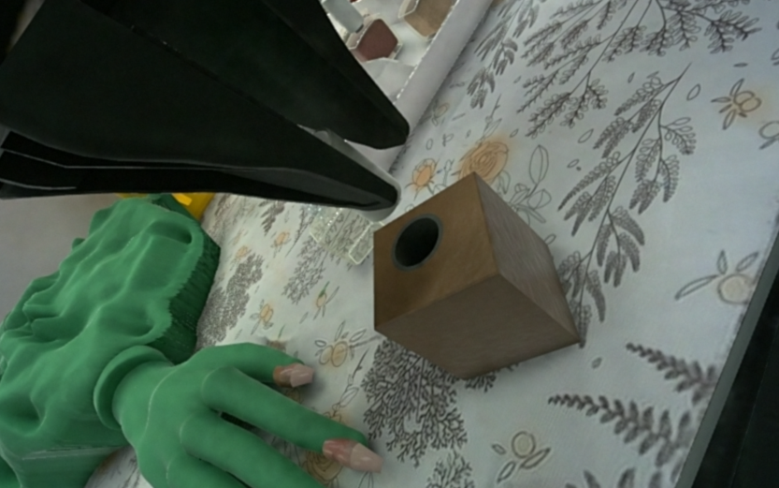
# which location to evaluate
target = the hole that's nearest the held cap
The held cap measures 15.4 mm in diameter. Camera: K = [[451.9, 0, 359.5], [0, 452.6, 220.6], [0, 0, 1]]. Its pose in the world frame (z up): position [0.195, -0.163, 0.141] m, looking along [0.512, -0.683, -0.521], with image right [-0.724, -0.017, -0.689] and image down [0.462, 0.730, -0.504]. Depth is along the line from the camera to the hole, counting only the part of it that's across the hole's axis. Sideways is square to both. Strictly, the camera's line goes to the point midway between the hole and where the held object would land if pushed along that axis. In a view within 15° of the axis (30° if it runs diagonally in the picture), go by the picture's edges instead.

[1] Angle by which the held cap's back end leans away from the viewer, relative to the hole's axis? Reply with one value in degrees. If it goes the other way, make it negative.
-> -6.2
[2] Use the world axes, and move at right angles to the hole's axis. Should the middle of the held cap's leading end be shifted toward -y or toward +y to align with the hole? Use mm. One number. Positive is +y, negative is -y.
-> 6.7
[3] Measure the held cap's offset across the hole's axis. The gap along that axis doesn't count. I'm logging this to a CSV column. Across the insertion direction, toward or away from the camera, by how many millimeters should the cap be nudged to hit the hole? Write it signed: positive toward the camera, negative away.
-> 5.6
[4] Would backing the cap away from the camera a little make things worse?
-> Yes
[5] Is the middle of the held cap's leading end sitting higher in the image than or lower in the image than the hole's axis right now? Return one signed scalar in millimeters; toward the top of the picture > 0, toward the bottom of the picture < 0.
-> 3.8
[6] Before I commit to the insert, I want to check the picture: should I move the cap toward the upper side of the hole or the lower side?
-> Move it toward the lower side in the picture.
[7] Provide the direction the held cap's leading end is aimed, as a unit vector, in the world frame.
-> [0.01, -0.12, -0.99]
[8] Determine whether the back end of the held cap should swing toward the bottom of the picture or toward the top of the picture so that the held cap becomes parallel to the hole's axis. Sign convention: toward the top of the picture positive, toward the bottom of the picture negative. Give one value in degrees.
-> 3.0
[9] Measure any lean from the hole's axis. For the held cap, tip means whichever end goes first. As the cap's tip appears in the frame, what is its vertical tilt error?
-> Tip tilted up
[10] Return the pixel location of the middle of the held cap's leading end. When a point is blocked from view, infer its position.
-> (383, 201)
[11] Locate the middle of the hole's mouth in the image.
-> (416, 241)
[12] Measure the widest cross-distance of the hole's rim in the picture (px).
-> 55
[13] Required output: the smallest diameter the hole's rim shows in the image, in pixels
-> 35
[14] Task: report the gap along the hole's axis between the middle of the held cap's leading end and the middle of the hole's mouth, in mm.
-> 15.8
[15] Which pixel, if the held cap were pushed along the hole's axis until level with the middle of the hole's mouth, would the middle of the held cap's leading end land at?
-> (414, 226)
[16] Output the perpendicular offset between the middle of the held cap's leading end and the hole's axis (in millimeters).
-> 6.7
